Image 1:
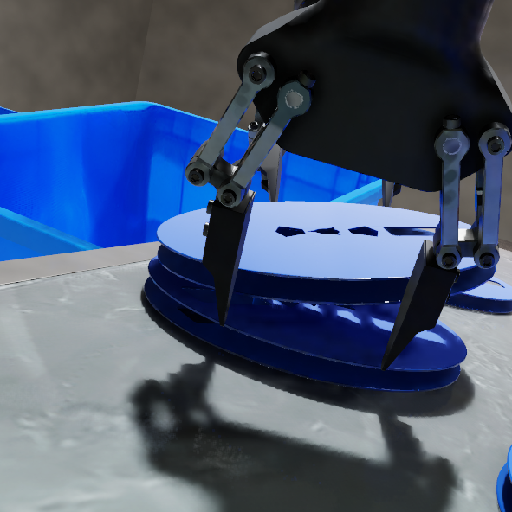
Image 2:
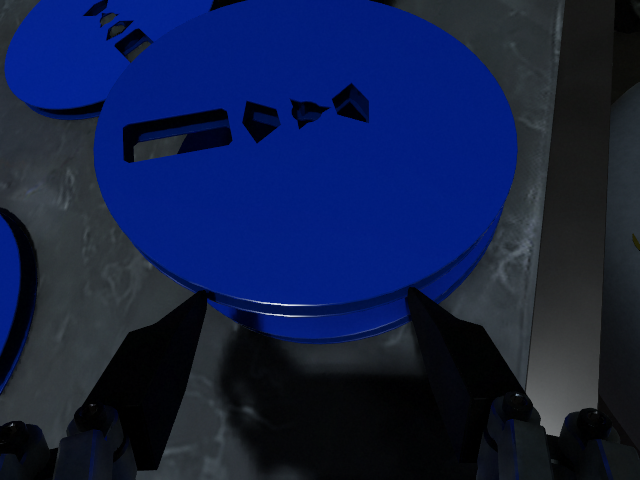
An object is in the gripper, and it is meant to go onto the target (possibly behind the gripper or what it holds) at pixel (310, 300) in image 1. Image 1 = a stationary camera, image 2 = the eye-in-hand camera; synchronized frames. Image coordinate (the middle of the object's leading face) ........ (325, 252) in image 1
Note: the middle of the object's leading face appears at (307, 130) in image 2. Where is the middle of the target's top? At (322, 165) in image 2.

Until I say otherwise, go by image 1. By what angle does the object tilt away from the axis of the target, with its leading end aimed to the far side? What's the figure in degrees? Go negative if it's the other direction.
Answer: 4
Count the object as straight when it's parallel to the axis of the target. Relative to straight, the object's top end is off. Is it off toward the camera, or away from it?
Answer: toward
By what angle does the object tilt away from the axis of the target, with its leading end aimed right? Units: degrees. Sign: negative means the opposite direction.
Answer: 13
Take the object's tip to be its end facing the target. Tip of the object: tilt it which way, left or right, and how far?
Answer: 13° to the left
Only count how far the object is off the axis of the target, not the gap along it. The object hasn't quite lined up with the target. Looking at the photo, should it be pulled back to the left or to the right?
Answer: It should be pulled back to the left.
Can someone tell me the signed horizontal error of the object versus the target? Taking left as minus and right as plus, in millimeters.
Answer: +0.8 mm
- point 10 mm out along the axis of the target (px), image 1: (315, 283)
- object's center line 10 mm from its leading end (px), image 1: (326, 234)
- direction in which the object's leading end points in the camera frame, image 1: [-0.04, 0.92, 0.38]
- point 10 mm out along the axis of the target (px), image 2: (317, 153)
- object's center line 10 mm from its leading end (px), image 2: (306, 114)
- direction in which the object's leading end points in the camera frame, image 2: [0.00, 0.50, 0.87]
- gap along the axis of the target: 27.7 mm
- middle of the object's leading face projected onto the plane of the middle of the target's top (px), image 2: (320, 166)
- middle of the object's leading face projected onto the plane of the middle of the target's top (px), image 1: (312, 300)
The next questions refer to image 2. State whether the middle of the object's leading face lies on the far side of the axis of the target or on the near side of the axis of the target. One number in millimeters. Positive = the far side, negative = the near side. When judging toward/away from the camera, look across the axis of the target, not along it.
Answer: -0.2
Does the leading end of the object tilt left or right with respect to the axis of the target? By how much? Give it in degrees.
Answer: 14° left
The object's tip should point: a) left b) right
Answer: b
